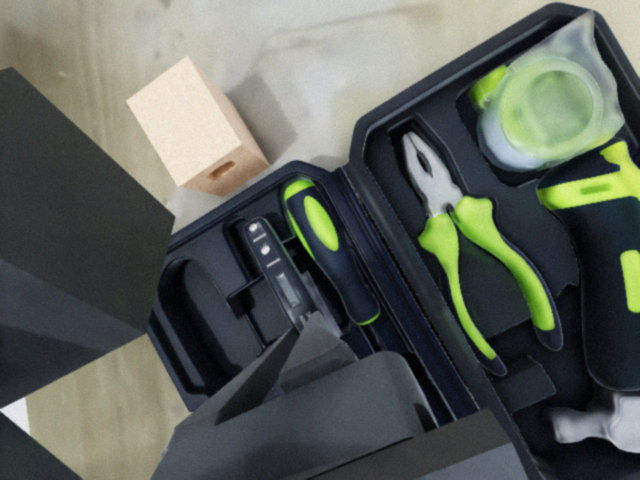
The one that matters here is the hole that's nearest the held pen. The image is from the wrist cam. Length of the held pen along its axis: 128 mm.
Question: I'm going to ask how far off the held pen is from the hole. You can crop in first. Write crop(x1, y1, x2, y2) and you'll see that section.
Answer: crop(150, 120, 380, 350)
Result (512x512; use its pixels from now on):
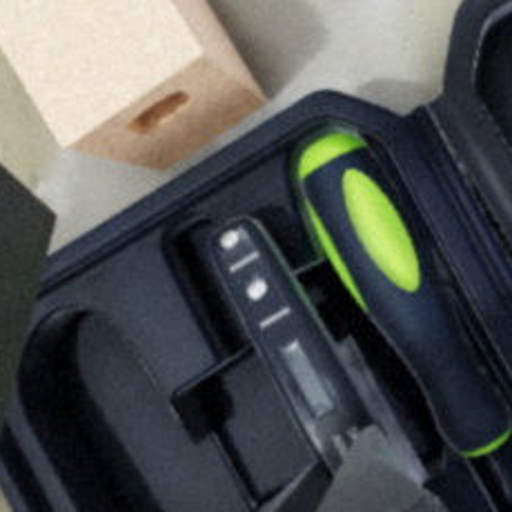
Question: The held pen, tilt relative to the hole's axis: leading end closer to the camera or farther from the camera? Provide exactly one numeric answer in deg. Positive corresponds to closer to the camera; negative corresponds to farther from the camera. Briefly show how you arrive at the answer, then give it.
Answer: If it were straight, the held pen would be seen about 79° from end-on
It's seen about 71° from end-on
Its tail end leans 79 - 71 = 8° closer to the camera, so its leading end points farther from the camera
Answer: -8
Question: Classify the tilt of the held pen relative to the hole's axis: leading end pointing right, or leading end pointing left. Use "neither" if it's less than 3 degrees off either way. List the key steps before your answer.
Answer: Leading end at (228,225)
50 mm back along its center line: (322,394)
If it were straight, that would be at (328,389)
The difference has a component of 7.8 px left
At about 4.0 px/mm, that's 7.8 / 4.0 = 2.0 mm
Its tail end leans asin(2.0 / 50) = 2° that way, so its leading end points right
Answer: neither
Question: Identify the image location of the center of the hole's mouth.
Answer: (160,113)
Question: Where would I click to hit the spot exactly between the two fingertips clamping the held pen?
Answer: (355,466)
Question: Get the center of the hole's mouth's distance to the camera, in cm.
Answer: 17.9 cm
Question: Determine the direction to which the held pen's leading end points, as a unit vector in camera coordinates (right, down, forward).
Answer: [-0.50, -0.85, 0.16]
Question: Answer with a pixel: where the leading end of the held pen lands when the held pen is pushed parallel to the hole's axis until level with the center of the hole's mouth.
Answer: (163,117)
